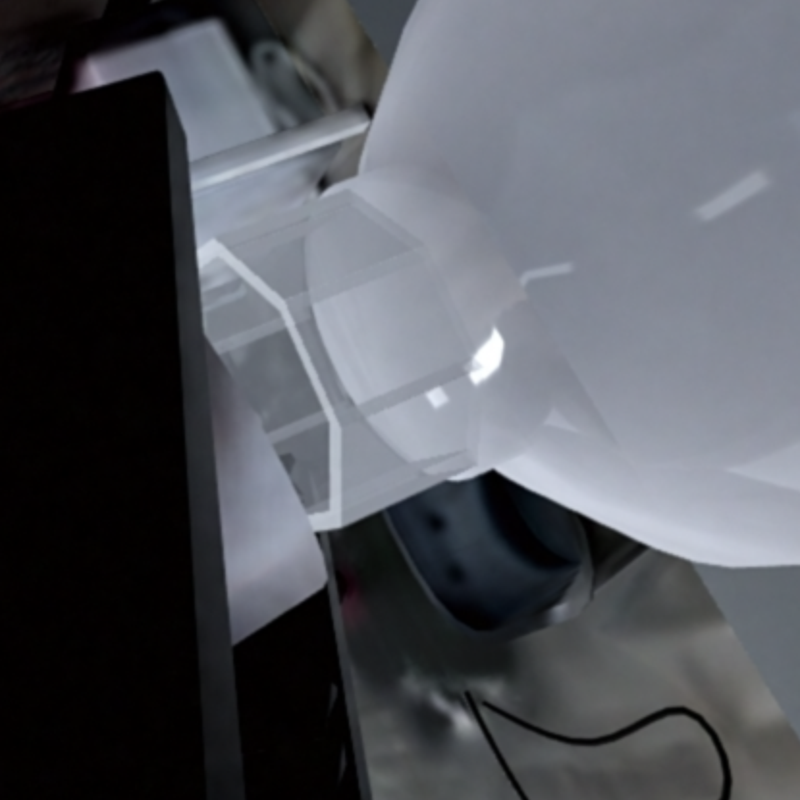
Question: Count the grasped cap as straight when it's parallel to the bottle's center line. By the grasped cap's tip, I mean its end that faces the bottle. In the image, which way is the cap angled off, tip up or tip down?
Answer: Tip up
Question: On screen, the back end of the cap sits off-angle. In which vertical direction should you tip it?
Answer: Up
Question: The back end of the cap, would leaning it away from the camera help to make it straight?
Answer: No
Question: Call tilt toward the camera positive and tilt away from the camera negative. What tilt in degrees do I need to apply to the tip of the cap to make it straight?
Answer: -13°
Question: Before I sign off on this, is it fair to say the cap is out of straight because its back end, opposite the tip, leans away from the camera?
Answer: Yes
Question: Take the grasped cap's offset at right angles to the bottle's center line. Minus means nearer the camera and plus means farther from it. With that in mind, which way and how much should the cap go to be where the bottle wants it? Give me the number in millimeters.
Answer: +4.2 mm
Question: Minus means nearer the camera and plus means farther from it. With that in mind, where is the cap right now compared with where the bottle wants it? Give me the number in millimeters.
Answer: -4.2 mm
